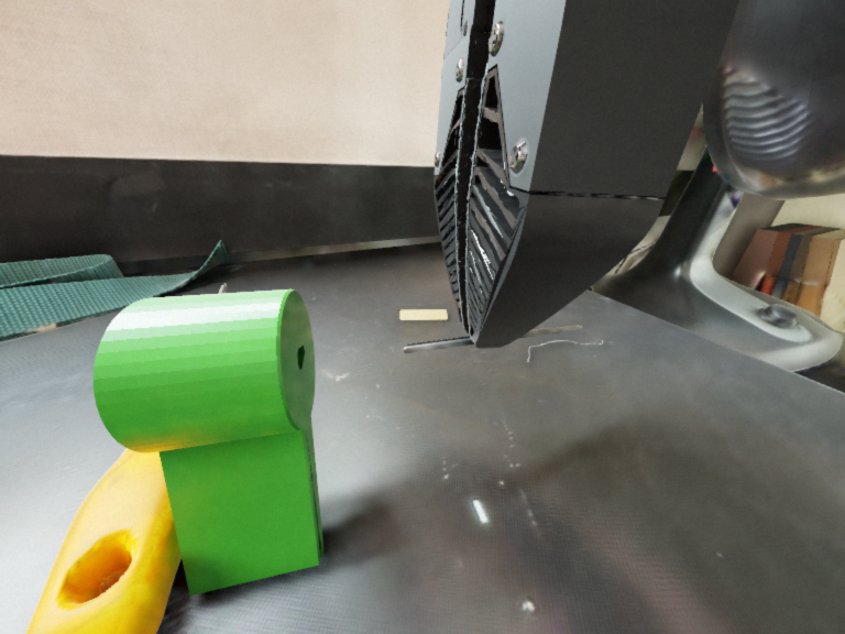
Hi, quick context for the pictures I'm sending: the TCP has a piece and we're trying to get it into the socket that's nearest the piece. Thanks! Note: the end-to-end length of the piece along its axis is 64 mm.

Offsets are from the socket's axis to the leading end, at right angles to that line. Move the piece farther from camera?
No
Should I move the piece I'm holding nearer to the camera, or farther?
I should move it nearer.
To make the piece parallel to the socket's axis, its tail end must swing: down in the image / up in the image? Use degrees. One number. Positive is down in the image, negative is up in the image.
1
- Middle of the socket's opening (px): (301, 357)
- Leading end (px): (403, 349)
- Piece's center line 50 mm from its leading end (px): (543, 330)
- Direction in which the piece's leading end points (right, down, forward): [-0.98, 0.11, -0.17]
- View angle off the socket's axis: 77°
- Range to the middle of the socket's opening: 8.1 cm
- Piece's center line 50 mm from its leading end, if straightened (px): (542, 334)
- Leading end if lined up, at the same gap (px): (407, 346)
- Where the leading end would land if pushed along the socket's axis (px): (311, 358)
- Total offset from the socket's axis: 12.5 mm
